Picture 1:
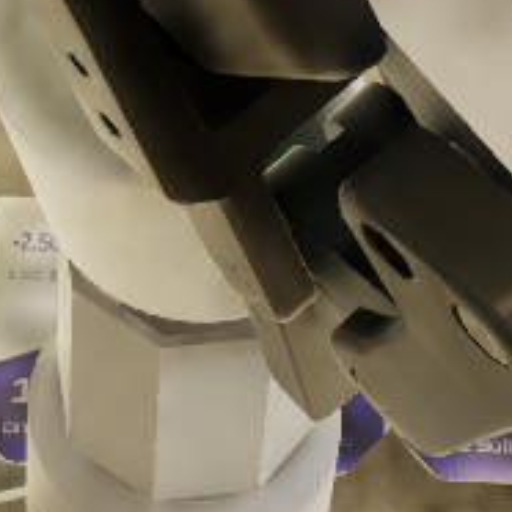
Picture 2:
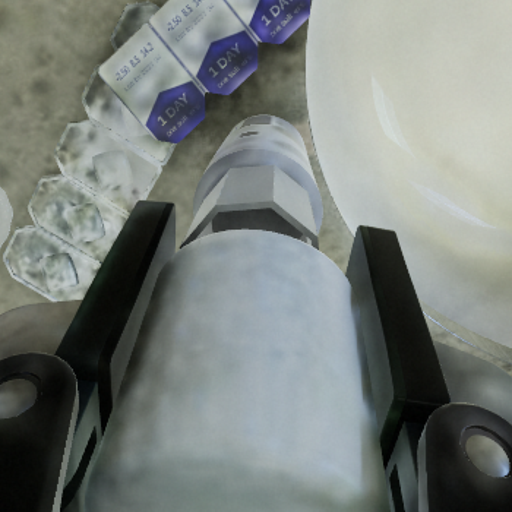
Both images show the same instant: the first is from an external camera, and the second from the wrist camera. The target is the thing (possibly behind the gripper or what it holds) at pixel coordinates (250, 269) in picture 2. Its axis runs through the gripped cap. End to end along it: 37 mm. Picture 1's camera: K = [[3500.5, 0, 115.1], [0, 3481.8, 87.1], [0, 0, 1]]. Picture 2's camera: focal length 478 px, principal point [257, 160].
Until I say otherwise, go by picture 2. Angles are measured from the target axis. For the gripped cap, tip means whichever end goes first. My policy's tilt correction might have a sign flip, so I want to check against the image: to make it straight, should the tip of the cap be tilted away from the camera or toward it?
The tip should be tilted away from the camera.
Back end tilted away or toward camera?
away
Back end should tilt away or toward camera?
toward
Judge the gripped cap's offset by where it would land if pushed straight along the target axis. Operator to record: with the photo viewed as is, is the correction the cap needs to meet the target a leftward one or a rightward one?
Leftward
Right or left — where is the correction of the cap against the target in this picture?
Left
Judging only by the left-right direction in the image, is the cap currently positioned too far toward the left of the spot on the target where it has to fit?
No
